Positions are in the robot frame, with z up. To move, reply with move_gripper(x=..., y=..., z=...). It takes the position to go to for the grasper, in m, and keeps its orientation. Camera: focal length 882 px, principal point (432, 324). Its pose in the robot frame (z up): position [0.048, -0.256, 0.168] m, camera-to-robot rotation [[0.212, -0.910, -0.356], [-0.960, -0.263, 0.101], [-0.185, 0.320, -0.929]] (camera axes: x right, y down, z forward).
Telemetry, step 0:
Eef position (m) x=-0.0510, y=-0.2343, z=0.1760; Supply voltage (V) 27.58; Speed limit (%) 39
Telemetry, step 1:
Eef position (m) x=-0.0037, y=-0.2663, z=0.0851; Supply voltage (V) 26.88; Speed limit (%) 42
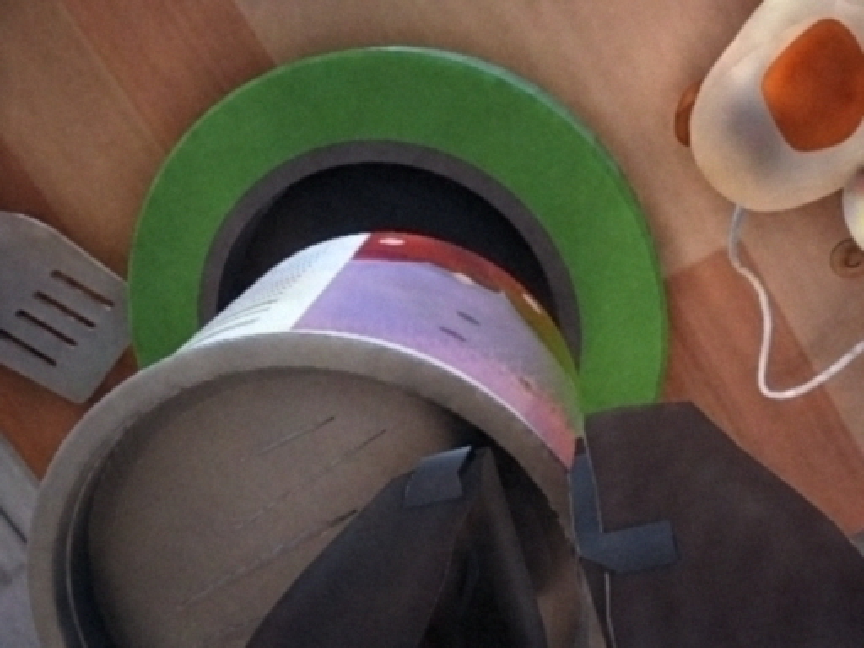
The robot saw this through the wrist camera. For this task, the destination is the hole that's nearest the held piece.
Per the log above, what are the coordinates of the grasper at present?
x=-0.0037, y=-0.2663, z=0.0851

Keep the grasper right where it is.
move_gripper(x=-0.0037, y=-0.2663, z=0.0851)

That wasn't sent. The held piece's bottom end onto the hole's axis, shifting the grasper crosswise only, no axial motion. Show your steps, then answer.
Now at x=-0.0037, y=-0.2663, z=0.0851
Move by x=0.0043, y=0.0078, z=0.0000
x: -0.0037 + 0.0043 = 0.0006
y: -0.2663 + 0.0078 = -0.2585
z: 0.0851 + 0.0000 = 0.0851
Answer: move_gripper(x=0.0006, y=-0.2585, z=0.0851)
